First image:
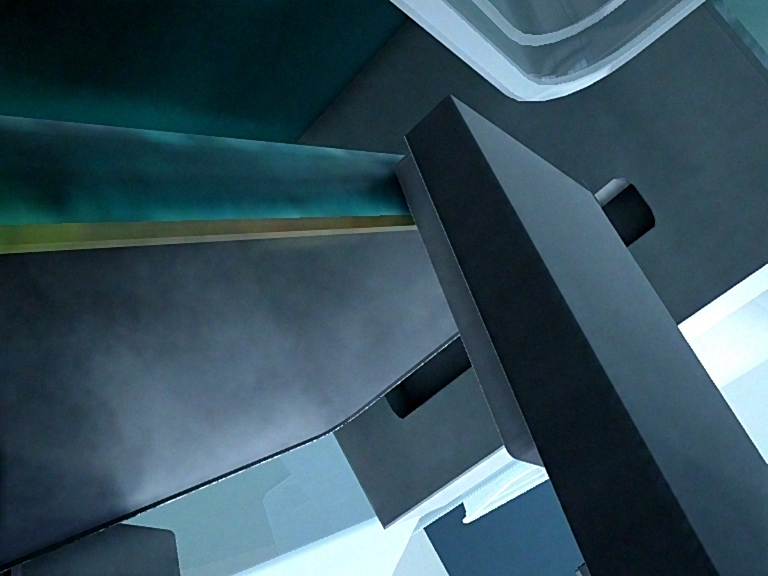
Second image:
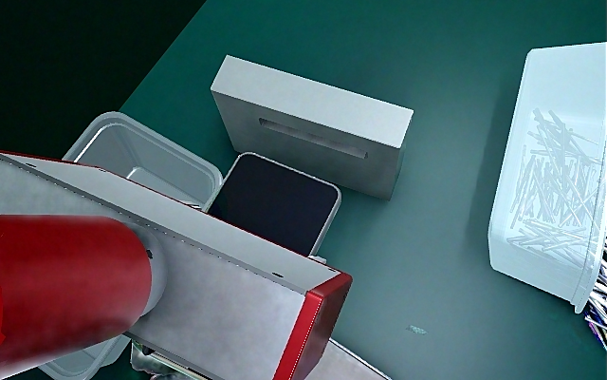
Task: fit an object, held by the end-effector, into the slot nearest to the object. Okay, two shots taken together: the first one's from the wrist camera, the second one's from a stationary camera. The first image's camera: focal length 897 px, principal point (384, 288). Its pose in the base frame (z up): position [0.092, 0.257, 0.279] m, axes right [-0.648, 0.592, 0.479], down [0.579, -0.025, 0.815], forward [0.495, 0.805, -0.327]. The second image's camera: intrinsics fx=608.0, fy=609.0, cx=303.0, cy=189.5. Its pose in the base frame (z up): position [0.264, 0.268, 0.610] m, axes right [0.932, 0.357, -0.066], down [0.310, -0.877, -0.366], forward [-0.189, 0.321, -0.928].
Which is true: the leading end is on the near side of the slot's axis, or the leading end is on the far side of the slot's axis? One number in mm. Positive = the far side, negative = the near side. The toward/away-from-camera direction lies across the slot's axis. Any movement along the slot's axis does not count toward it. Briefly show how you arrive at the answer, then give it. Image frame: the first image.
The first image: leading end at (450, 313), slot at (501, 307)
The second image: leading end at (293, 170), slot at (312, 138)
Let g be the gap along the axis, d the offset away from the first image's camera, and s the offset downward in the first image
s ≈ 0.2 mm
In the first image it looks 10.2 mm out along the axis: 0.48 g + 0.87 d = 10.2
In the second image it looks 25.1 mm out along the axis: 0.92 g + 0.12 d - 0.38 s = 25.1
Solving: g = 27.8 mm, d = -3.6 mm
Answer: -3.6
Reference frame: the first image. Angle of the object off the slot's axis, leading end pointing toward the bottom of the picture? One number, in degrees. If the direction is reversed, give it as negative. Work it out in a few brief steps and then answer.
Leading end at (450, 313)
50 mm back along its center line: (312, 348)
If it were straight, that would be at (279, 328)
The difference has a component of 22.4 px toward the bottom of the picture
At about 6.51 px/mm, that's 22.4 / 6.51 = 3.4 mm
Its back end leans asin(3.4 / 50) = 4° that way, so its leading end points toward the top of the picture
Answer: -4
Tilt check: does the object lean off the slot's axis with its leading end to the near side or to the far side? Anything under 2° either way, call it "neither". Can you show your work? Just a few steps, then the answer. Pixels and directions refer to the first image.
If it were straight, the object would be seen about 32° from end-on
It's seen about 26° from end-on
Its back end leans 32 - 26 = 6° to the near side, so its leading end points to the far side
Answer: Far side
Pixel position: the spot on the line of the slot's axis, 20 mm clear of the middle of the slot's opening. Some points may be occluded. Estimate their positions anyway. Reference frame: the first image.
(455, 311)
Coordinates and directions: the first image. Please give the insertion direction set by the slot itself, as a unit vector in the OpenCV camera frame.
[0.59, -0.03, 0.81]
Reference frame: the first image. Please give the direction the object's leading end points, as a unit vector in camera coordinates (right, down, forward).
[0.48, -0.08, 0.87]
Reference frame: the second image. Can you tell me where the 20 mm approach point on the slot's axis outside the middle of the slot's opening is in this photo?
(302, 163)
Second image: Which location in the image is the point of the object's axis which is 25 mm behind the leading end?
(277, 200)
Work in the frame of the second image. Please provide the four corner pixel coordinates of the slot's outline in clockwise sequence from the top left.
(258, 117), (368, 151), (367, 159), (260, 125)
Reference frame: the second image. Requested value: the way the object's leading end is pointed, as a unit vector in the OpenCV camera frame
[0.43, -0.80, 0.42]
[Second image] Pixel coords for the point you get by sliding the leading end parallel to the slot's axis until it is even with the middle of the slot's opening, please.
(308, 135)
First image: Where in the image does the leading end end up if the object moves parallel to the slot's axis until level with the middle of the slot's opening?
(516, 307)
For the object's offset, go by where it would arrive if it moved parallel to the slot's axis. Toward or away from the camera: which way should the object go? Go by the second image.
Away from the camera
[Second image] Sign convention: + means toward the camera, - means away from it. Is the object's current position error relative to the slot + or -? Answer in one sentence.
The error is +.
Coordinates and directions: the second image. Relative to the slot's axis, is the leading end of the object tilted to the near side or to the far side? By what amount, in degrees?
6° to the far side
